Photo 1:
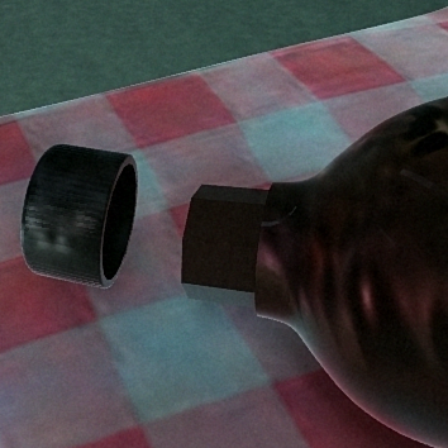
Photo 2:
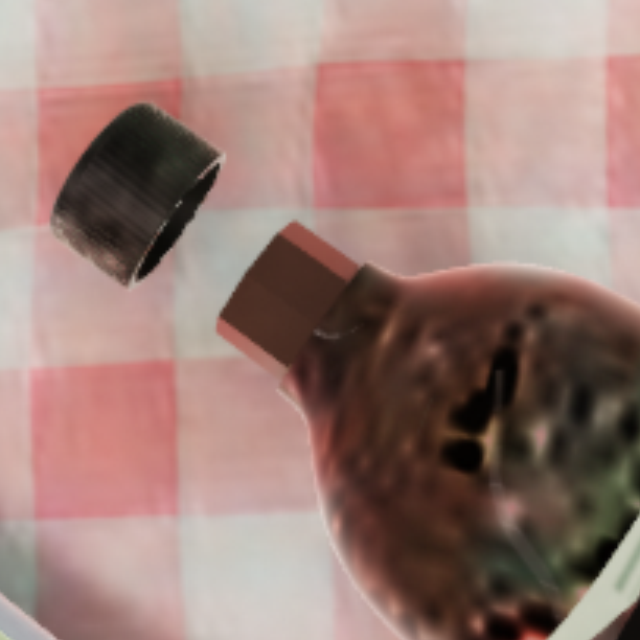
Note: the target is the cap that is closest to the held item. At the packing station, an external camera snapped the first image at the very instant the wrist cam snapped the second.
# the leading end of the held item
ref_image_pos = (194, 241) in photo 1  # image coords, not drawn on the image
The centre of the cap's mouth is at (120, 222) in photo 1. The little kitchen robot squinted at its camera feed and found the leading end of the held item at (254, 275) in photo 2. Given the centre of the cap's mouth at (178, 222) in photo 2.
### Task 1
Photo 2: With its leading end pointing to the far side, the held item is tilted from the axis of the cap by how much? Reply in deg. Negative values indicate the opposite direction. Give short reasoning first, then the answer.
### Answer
If it were straight, the held item would be seen about 89° from end-on
It's seen about 82° from end-on
Its rear end leans 89 - 82 = 7° to the near side, so its leading end points to the far side
Answer: 7
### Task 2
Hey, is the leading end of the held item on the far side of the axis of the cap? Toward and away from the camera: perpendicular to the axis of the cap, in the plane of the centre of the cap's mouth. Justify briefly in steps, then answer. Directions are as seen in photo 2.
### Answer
Photo 2: leading end at (254, 275), cap at (178, 222)
Photo 1: leading end at (194, 241), cap at (120, 222)
Let g be the gap along the axis, d the offset away from photo 2's camera, and s the offset downward in photo 2
s ≈ -0.1 mm
In photo 2 it looks 15.8 mm out along the axis: 0.99 g + 0.13 d = 15.8
In photo 1 it looks 1.1 mm across the axis (down is positive): 0.74 d + 0.67 s = 1.1
Solving: g = 15.8 mm, d = 1.6 mm
Answer: Yes
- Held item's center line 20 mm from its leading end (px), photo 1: (297, 252)
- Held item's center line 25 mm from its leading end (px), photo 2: (376, 363)
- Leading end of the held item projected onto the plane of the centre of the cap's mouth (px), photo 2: (179, 222)
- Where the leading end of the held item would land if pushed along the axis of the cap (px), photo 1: (120, 227)
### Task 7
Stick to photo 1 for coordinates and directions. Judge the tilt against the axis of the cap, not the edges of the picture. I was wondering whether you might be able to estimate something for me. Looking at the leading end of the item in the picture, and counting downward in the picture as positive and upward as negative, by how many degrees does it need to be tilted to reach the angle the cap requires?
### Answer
-4°
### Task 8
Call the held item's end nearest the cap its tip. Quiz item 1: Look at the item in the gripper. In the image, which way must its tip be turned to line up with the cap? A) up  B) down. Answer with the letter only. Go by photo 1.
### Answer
A
